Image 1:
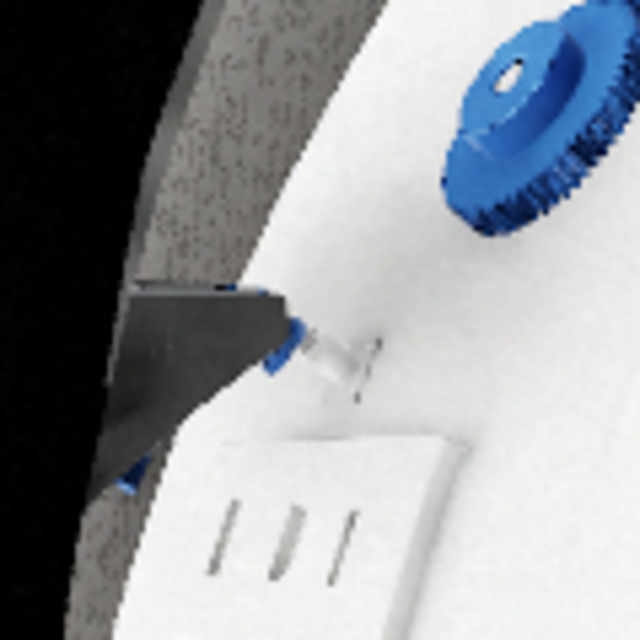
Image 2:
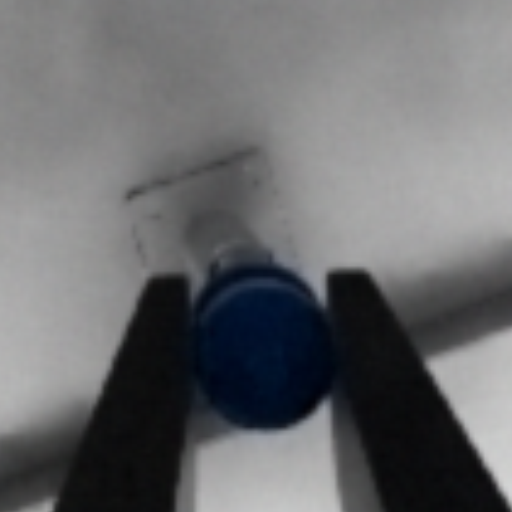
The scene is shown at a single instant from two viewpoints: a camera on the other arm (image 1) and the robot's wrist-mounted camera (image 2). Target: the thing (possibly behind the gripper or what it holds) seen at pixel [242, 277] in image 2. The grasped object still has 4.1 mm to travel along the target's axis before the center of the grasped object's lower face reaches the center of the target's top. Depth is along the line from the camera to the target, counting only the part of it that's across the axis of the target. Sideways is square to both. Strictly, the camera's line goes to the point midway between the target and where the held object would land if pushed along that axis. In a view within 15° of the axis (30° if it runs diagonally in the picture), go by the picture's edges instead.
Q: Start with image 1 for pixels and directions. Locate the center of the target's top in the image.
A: x=308, y=341
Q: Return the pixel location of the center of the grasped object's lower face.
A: x=287, y=350
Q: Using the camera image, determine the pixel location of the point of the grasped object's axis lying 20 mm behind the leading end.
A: x=234, y=295
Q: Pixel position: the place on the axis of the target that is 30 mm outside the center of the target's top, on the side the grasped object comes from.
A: x=222, y=277
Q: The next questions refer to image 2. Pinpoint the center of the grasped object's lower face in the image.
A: x=255, y=330
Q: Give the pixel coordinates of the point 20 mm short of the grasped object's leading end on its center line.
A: x=269, y=371
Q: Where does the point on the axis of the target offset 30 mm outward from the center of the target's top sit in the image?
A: x=316, y=376
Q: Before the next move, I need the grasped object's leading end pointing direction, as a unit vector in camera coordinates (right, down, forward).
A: [-0.02, 0.06, 1.00]
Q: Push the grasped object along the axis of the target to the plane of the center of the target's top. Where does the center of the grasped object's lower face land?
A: x=247, y=318
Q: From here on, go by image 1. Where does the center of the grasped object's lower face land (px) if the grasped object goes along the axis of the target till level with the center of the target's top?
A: x=299, y=359
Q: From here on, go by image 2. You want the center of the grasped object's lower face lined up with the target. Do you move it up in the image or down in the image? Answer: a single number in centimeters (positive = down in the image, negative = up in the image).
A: -0.45
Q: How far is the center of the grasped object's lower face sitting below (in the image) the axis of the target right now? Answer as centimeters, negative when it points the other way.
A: 0.45
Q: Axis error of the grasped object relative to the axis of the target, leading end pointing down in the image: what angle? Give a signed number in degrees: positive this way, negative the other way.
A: 8
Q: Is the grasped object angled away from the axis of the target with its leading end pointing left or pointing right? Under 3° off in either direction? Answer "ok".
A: Right
